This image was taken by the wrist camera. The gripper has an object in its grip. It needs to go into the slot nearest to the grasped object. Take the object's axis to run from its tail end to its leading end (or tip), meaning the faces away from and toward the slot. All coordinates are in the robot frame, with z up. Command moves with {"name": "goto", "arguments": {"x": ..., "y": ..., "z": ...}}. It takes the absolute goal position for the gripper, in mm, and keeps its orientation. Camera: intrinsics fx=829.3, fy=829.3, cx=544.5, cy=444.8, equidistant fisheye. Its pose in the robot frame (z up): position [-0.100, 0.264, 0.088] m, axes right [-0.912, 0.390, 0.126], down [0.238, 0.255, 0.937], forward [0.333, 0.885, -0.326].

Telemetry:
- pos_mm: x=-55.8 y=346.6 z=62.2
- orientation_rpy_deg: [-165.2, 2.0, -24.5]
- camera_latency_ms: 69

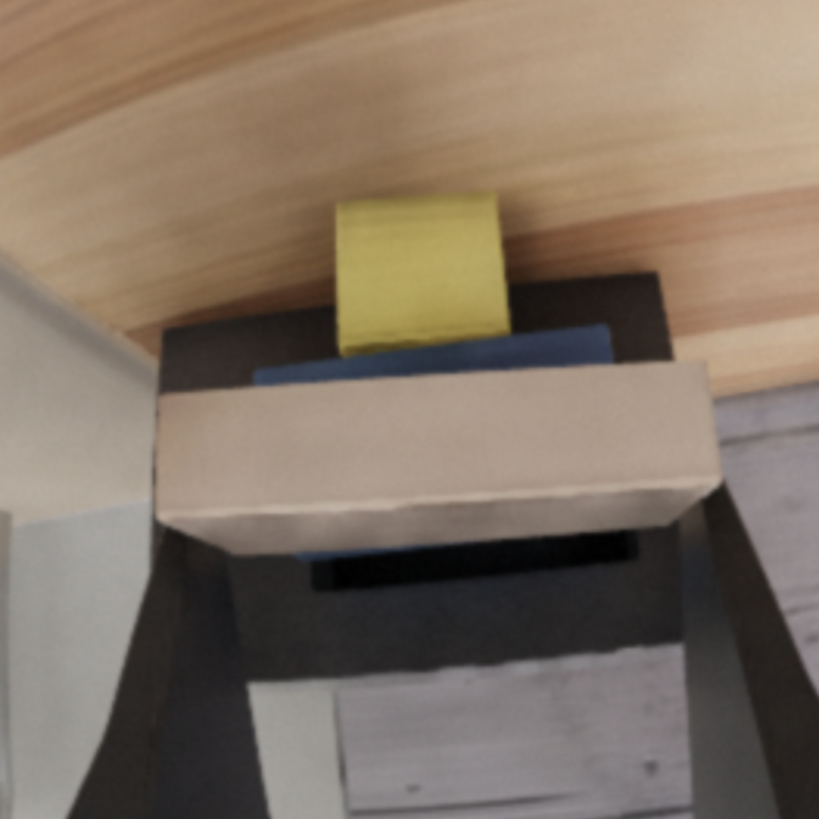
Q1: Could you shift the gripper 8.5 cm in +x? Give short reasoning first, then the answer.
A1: Now at x=-55.8 y=346.6 z=62.2
Move by x=85.0 y=0.0 z=0.0
x: -55.8 + 85.0 = 29.2
y: 346.6 + 0.0 = 346.6
z: 62.2 + 0.0 = 62.2
Answer: {"name": "goto", "arguments": {"x": 29.2, "y": 346.6, "z": 62.2}}
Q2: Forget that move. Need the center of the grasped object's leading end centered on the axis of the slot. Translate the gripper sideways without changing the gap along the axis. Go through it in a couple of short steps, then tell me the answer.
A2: Now at x=-55.8 y=346.6 z=62.2
Move by x=0.1 y=0.0 z=-3.3
x: -55.8 + 0.1 = -55.7
y: 346.6 + 0.0 = 346.6
z: 62.2 - 3.3 = 58.9
Answer: {"name": "goto", "arguments": {"x": -55.7, "y": 346.6, "z": 58.9}}
